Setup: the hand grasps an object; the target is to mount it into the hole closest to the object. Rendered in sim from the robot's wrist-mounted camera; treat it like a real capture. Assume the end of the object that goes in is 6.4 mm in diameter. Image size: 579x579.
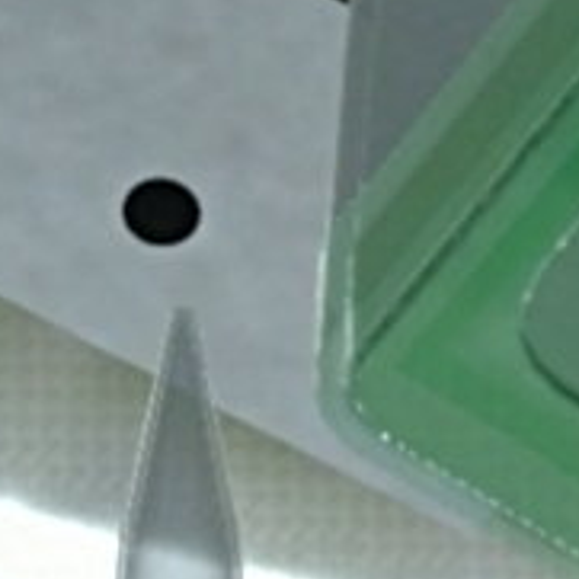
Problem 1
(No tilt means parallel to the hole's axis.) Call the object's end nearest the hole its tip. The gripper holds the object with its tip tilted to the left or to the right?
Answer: The tip is tilted to the left.
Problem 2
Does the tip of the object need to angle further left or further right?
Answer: Further right
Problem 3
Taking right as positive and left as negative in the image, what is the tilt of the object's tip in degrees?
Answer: -3°
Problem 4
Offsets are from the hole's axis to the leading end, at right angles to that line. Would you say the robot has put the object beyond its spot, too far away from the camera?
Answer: No
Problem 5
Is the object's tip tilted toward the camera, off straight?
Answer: No.
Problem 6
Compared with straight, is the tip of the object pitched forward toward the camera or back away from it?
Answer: The tip is pitched back away from the camera.
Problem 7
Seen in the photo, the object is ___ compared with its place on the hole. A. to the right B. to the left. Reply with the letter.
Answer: A
